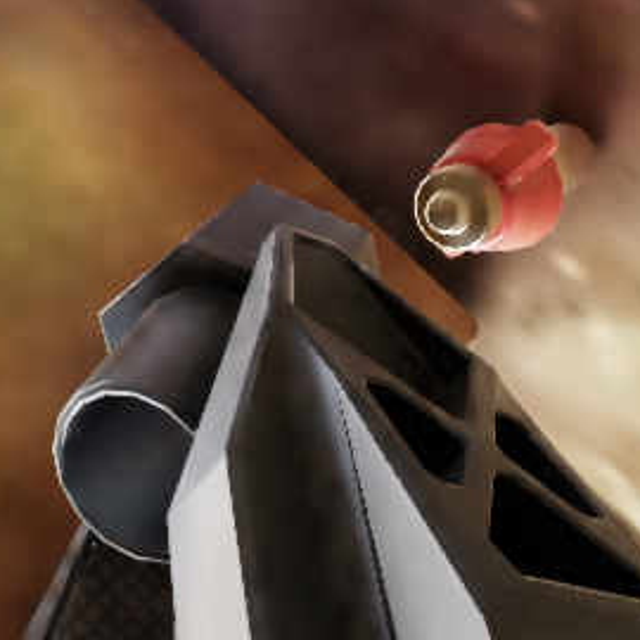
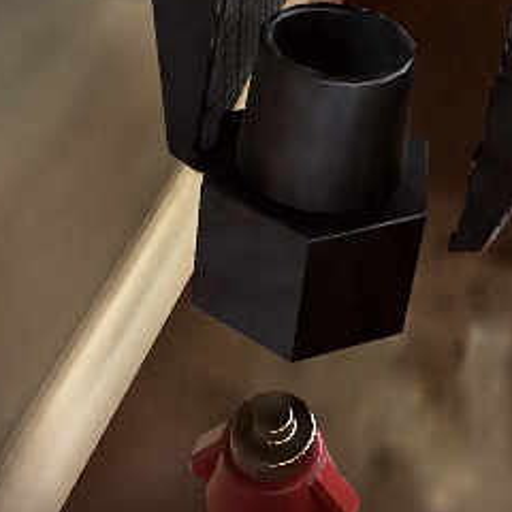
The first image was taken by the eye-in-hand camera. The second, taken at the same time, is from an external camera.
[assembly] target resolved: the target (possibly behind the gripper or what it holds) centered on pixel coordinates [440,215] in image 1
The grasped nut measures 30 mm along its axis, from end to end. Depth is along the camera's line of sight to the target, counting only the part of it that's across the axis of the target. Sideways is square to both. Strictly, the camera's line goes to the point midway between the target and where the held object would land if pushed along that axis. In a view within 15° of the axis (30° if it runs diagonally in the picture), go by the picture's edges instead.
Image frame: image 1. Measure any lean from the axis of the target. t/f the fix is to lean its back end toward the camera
false

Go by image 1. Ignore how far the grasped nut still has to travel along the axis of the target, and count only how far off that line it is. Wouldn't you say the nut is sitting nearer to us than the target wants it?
No

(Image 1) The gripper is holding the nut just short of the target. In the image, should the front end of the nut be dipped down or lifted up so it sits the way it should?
down
